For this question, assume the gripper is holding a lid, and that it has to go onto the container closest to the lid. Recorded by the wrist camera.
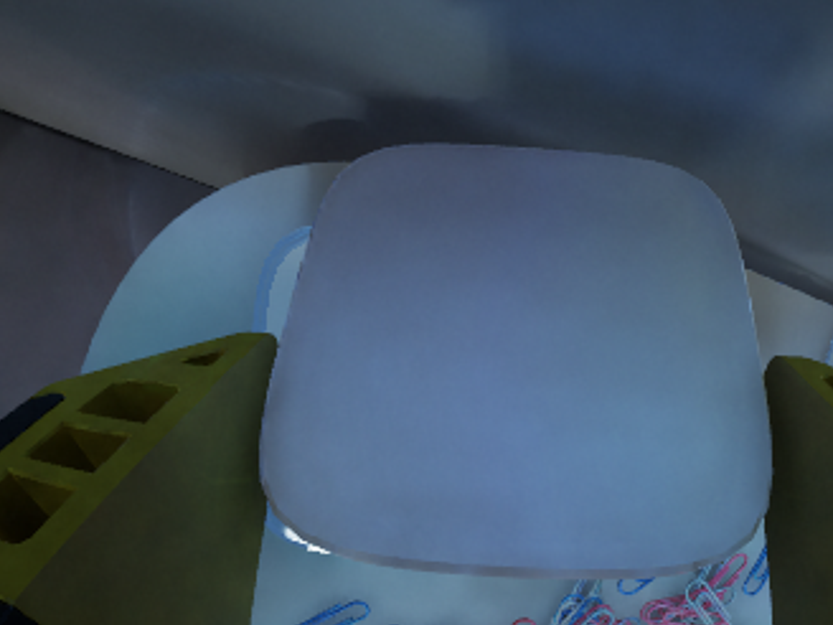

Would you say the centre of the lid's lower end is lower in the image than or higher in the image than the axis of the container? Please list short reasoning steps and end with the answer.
Leading end at (523, 335), container at (417, 408)
Gap along the axis ≈ 26.8 mm
Pushed straight on, it lands at (503, 322)
Its miss has a component of 84.0 px toward the top of the picture
Scale that way ≈ 4.64 px/mm
Offset = 84.0 / 4.64 = 18.1 mm
Final answer: higher
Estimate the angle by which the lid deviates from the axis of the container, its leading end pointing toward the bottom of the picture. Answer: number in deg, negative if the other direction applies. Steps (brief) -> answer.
Leading end at (523, 335)
10 mm back along its center line: (527, 304)
If it were straight, that would be at (534, 341)
The difference has a component of 36.7 px toward the top of the picture
At about 6.51 px/mm, that's 36.7 / 6.51 = 5.6 mm
Its back end leans asin(5.6 / 10) = 34° that way, so its leading end points toward the bottom of the picture
Final answer: 34
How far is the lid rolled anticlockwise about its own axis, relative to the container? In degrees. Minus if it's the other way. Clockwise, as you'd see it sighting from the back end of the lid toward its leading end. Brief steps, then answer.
Across its leading end, its midline runs from (296, 320) to (746, 347)
Matched to the container, that would run from (295, 321) to (746, 346)
So it's rolled about 0°
Final answer: 0
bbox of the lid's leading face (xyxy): [249, 157, 770, 573]
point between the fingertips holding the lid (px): (522, 370)
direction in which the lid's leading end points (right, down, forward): [-0.05, 0.52, 0.85]
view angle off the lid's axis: 29°
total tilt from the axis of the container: 35°
